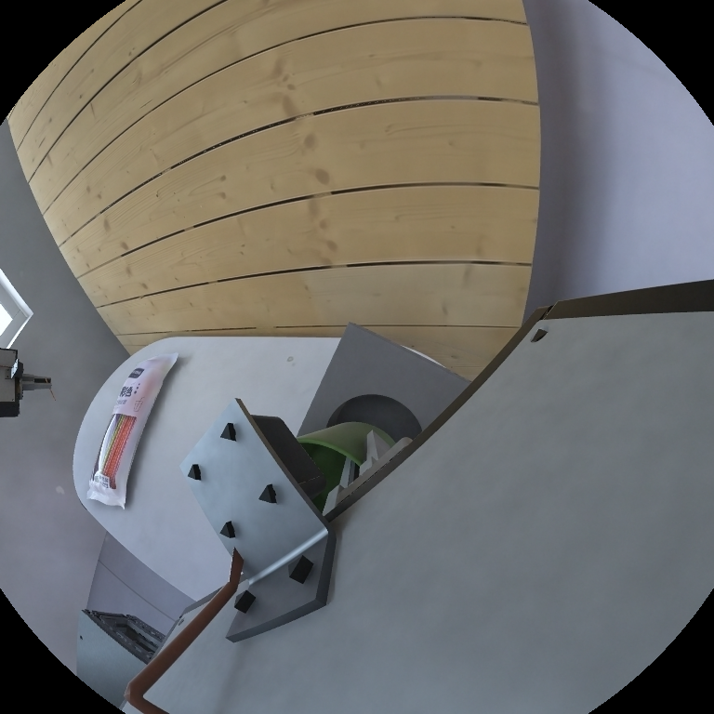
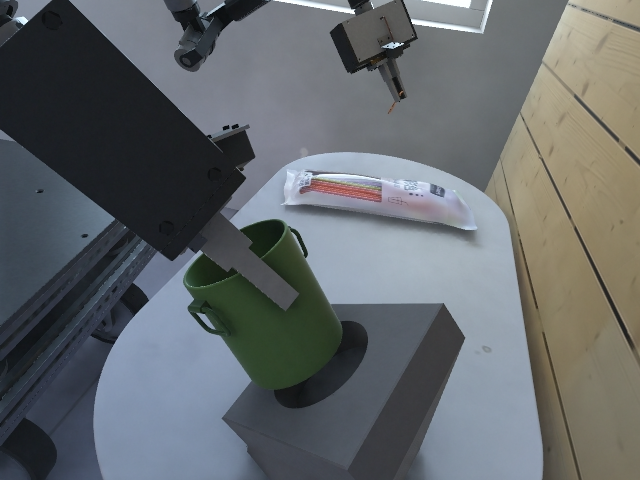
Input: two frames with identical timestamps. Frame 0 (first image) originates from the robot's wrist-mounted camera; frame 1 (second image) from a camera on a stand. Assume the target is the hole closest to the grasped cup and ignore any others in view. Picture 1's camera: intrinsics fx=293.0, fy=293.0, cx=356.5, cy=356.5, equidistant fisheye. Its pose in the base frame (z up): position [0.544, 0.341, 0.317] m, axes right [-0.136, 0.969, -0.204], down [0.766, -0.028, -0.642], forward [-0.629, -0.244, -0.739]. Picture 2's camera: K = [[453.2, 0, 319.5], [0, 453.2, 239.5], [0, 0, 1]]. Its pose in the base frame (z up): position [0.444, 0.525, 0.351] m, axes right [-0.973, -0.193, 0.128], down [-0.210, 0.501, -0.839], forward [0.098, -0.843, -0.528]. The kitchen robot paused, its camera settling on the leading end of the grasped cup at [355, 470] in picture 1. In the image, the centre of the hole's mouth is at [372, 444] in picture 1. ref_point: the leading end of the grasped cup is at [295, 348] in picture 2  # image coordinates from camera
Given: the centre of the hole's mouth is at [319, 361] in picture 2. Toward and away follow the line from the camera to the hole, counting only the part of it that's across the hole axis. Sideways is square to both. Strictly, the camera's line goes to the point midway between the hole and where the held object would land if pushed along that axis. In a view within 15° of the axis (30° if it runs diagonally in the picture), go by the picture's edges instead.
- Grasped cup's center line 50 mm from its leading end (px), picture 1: [335, 491]
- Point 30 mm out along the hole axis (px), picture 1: [364, 458]
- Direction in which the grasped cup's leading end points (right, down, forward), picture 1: [0.24, 0.12, 0.96]
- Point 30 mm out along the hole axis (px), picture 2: [295, 331]
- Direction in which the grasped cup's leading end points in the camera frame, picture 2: [0.43, 0.81, 0.39]
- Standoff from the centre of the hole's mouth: 8 mm
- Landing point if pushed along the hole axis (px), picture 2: [301, 356]
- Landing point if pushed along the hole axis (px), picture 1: [358, 466]
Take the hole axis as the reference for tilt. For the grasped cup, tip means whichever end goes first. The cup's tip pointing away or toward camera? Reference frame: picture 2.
away
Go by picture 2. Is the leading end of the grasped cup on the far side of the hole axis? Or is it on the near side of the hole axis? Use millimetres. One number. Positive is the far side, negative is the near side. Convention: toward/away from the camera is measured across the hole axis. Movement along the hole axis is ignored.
21
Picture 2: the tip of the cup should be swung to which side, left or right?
right
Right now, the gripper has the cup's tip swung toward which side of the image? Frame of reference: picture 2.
Left
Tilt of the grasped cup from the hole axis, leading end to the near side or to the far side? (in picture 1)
Far side
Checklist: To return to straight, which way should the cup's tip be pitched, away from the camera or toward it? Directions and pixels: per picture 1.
The tip should be pitched 7° toward the camera.
